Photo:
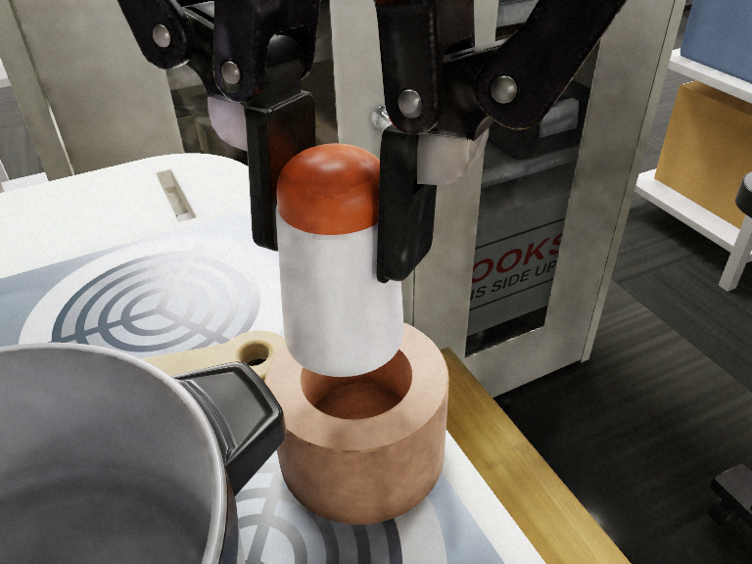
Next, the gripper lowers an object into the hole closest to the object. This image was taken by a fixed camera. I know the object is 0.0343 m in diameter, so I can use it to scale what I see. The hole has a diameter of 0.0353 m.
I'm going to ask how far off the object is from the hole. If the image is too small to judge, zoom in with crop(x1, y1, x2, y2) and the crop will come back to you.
crop(120, 90, 510, 480)
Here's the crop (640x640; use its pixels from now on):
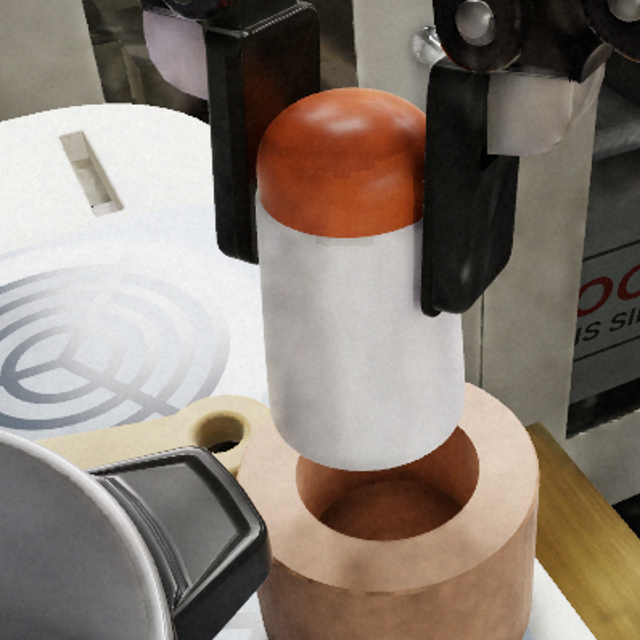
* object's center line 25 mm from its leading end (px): (360, 293)
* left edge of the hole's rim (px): (295, 476)
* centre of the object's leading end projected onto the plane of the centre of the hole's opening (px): (375, 481)
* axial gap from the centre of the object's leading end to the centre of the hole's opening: 19.7 mm

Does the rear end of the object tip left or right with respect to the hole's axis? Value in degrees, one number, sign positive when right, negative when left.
1

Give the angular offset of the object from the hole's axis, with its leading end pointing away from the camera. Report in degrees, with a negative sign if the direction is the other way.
0

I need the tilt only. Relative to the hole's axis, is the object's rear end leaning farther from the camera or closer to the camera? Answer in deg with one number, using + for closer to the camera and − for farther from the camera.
0
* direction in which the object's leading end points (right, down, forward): [0.02, 0.78, 0.62]
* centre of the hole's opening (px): (387, 467)

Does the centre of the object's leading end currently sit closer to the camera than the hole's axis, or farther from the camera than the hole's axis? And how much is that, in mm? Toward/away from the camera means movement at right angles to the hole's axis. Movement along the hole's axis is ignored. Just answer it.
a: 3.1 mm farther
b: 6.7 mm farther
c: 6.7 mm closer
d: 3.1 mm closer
d

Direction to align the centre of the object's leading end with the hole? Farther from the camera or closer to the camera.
farther
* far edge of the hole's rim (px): (381, 404)
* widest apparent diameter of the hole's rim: 184 px
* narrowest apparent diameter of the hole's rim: 136 px

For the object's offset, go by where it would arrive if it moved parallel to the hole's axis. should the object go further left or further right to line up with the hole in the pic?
further right

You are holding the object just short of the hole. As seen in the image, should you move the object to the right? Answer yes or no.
Yes
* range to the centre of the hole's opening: 20.1 cm
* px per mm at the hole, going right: 5.2
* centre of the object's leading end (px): (368, 405)
